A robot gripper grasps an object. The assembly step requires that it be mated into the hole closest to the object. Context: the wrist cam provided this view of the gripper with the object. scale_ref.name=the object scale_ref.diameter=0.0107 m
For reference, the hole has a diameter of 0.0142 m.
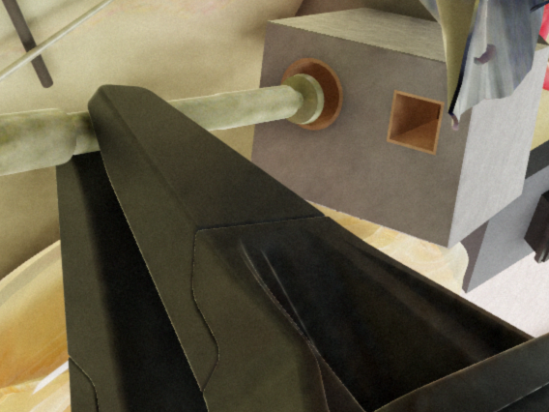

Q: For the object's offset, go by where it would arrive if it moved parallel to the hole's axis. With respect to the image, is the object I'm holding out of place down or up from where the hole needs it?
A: down
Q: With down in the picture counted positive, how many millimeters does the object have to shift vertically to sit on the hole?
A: -0.6 mm
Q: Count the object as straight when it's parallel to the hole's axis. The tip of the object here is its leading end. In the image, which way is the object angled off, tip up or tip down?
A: Tip down
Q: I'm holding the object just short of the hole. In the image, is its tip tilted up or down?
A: Down
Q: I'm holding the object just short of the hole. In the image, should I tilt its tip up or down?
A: Up
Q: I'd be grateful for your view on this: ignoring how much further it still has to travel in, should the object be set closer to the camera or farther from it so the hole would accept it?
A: farther
